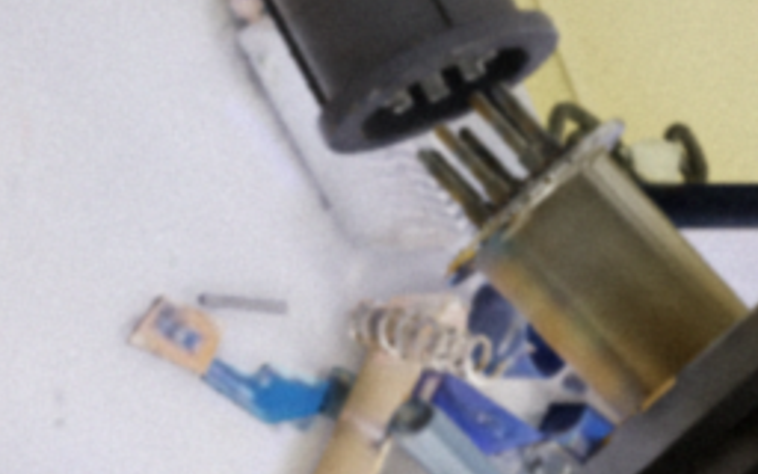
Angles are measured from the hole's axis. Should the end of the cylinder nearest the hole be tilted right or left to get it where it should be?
right
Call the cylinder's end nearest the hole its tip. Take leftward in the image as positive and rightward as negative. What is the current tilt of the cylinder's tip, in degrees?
15.6°
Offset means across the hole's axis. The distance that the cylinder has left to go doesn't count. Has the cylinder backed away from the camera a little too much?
Yes
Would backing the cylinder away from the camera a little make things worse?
Yes
